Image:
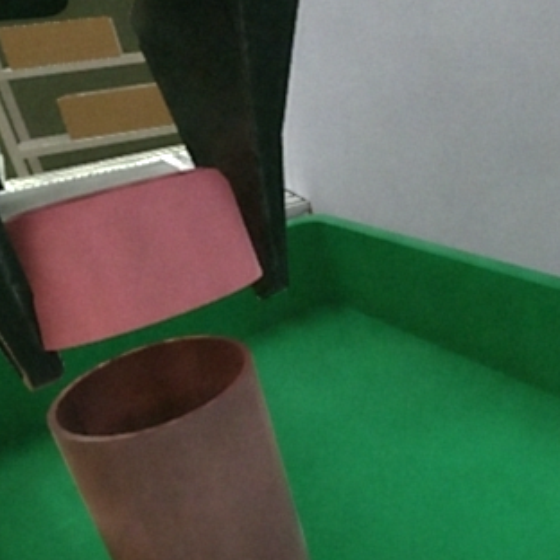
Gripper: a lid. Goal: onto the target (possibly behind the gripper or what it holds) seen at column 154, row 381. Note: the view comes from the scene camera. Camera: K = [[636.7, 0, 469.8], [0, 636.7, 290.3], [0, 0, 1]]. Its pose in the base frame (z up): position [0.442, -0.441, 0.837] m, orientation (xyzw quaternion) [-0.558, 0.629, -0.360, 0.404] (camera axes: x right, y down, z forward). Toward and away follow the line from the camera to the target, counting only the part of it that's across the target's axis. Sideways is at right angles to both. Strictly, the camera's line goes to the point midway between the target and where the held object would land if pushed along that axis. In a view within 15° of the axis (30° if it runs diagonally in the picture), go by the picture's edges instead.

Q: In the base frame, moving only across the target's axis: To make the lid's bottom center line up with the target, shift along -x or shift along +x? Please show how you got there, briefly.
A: Move right ≈ -5.5 mm, along [0.48, -0.88, 0.00]
Move to the far side ≈ -0.6 mm, along [0.88, 0.48, 0.00]
x: -5.5 × 0.48 + -0.6 × 0.88 = -3.2 mm
=> -x
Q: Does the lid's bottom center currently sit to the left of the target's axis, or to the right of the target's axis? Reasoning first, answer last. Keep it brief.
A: Bottom at (158, 306), target at (154, 381)
Gap along the axis ≈ 16.0 mm
Pushed straight on, it lands at (180, 371)
Its miss has a component of 27.7 px right
Scale that way ≈ 5.06 px/mm
Offset = 27.7 / 5.06 = 5.5 mm
=> right
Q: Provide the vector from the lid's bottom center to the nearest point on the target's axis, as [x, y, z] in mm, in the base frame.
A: [-3.2, 4.5, 0.0]
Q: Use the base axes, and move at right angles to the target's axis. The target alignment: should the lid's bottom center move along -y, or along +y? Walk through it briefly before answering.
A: Move right ≈ -5.5 mm, along [0.48, -0.88, 0.00]
Move to the far side ≈ -0.6 mm, along [0.88, 0.48, 0.00]
y: -5.5 × -0.88 + -0.6 × 0.48 = 4.6 mm
=> +y
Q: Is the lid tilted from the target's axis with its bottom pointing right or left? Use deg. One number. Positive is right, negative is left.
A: 3
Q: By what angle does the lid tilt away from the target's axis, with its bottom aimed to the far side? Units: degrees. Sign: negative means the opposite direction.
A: -14
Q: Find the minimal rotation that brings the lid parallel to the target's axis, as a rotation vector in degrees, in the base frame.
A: [9, -11, 0]
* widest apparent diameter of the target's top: 216 px
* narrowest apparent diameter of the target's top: 84 px
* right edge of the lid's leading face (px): (260, 272)
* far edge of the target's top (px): (143, 345)
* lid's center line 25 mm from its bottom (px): (111, 192)
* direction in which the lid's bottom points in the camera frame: [0.27, 0.94, 0.23]
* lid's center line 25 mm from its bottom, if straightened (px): (118, 192)
